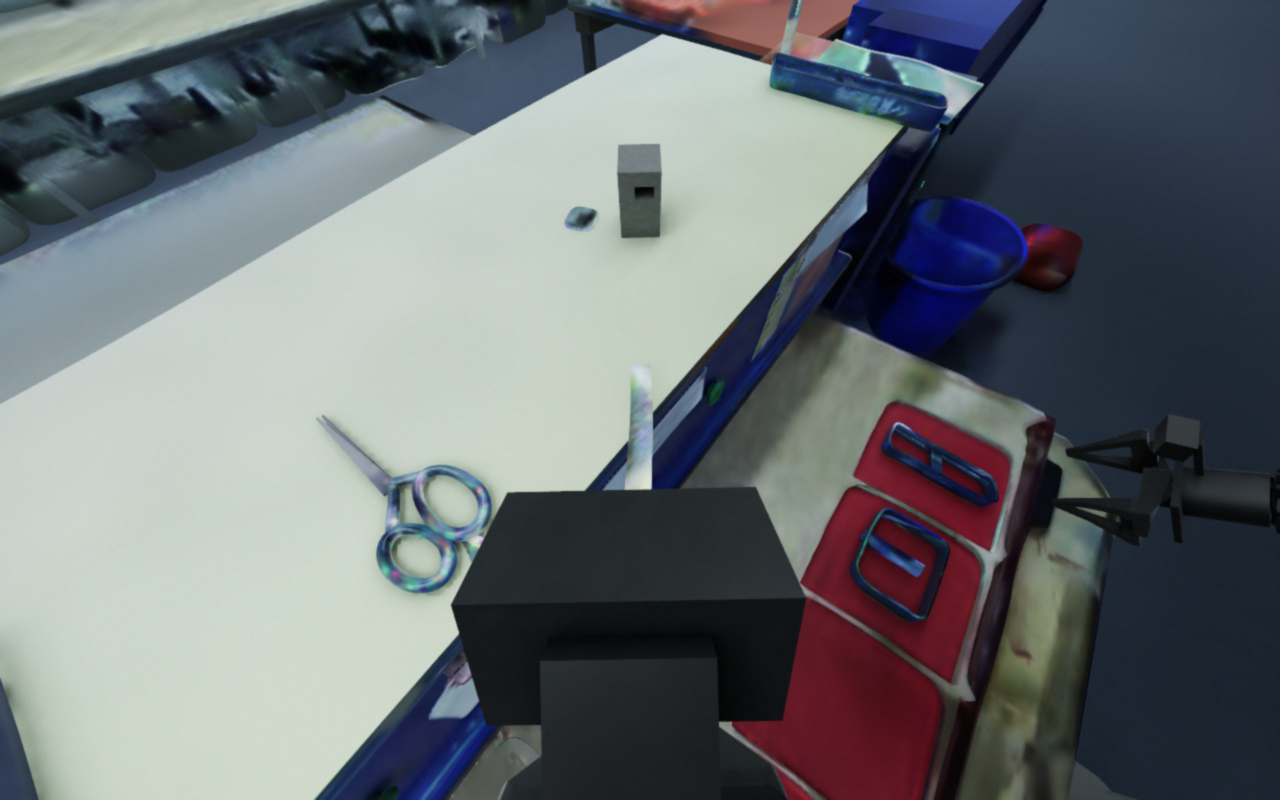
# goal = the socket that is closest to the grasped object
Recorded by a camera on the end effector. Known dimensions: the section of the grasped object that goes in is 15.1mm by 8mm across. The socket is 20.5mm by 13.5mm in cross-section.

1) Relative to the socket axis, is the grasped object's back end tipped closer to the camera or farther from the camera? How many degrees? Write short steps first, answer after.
Leading end at (640, 367)
50 mm back along its center line: (641, 415)
If it were straight, that would be at (641, 425)
The difference has a component of 8.2 px closer to the camera
At about 0.69 px/mm, that's 8.2 / 0.69 = 11.9 mm
Its back end leans asin(11.9 / 50) = 14° that way, so its leading end points farther from the camera
Answer: 14° closer
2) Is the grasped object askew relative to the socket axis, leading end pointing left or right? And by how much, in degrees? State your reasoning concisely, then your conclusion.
Leading end at (640, 367)
50 mm back along its center line: (641, 415)
If it were straight, that would be at (641, 425)
The difference has a component of 0.8 px right
At about 1.45 px/mm, that's 0.8 / 1.45 = 0.6 mm
Its back end leans asin(0.6 / 50) = 1° that way, so its leading end points left
Answer: 1° left
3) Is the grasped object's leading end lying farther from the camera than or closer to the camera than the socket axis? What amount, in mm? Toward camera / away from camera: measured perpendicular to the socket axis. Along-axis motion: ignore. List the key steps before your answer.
Leading end at (640, 367), socket at (644, 193)
Gap along the axis ≈ 220.9 mm
Pushed straight in, it lands at (639, 197)
Its miss has a component of 4.3 px farther from the camera
Scale that way ≈ 0.91 px/mm
Offset = 4.3 / 0.91 = 4.7 mm
Answer: 4.7 mm farther
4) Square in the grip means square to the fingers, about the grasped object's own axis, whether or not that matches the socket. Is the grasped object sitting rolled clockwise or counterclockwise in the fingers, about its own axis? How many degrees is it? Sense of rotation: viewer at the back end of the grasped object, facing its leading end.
6° clockwise
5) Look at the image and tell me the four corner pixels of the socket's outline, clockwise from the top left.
(634, 187), (654, 186), (654, 199), (634, 199)
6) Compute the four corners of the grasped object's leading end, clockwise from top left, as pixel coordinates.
(631, 363), (650, 364), (649, 372), (630, 371)
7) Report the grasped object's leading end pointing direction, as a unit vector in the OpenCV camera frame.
[-0.01, -0.71, 0.71]
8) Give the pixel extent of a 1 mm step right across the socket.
1.0
